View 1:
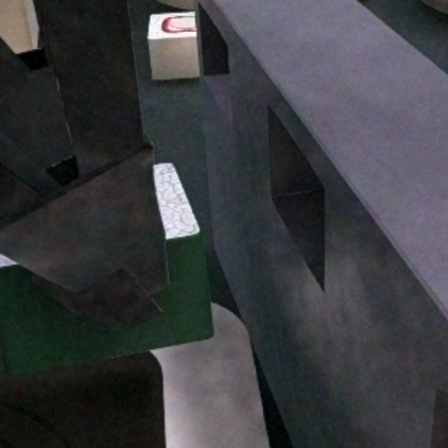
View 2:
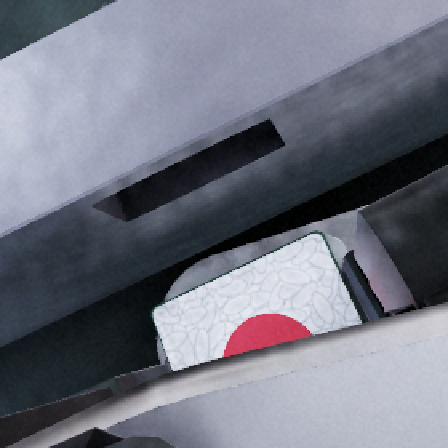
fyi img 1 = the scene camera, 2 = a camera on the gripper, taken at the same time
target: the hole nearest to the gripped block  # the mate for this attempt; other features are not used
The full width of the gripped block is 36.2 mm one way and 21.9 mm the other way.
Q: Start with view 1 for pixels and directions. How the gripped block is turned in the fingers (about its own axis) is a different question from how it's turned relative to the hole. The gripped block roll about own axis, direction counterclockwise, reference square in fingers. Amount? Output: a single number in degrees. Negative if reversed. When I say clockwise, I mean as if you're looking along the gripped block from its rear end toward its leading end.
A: 5
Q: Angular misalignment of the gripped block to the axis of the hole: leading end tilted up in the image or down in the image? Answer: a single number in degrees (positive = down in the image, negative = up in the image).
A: 0
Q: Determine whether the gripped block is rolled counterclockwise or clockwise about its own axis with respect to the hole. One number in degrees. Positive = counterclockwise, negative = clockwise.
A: 6
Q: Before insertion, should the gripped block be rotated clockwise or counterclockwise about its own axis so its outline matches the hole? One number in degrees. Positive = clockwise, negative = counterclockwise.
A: 6
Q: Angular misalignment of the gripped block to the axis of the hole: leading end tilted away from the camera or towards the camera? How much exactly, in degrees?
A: Towards, 1 degree
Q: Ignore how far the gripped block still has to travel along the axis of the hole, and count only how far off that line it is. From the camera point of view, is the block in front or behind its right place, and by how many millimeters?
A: Behind, 2.4 mm
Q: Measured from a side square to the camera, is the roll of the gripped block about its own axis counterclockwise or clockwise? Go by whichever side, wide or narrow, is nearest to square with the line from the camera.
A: Clockwise
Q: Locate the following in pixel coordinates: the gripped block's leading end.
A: (193, 244)
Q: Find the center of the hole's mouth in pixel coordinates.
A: (294, 193)
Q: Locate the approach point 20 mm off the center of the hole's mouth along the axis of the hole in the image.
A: (192, 210)
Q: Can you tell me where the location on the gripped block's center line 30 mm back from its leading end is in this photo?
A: (34, 271)
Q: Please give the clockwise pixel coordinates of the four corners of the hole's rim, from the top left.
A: (267, 101), (324, 185), (324, 296), (271, 199)
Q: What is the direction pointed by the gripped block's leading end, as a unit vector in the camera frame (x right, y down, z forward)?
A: [0.97, -0.17, 0.17]
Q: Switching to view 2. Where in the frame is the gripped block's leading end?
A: (247, 270)
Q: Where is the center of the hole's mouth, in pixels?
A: (193, 174)
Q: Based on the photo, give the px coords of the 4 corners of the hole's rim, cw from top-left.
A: (88, 205), (269, 117), (286, 145), (127, 222)
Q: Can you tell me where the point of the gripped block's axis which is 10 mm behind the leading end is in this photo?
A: (268, 320)
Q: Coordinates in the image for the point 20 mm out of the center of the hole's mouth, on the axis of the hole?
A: (233, 268)
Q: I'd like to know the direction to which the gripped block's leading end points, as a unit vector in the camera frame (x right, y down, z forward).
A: [-0.37, -0.86, 0.36]
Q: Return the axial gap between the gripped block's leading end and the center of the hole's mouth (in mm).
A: 20.5 mm
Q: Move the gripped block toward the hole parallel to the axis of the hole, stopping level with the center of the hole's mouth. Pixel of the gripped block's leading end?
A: (206, 177)
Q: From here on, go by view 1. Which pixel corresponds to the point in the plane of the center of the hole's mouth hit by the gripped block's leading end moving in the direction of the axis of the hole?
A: (296, 226)
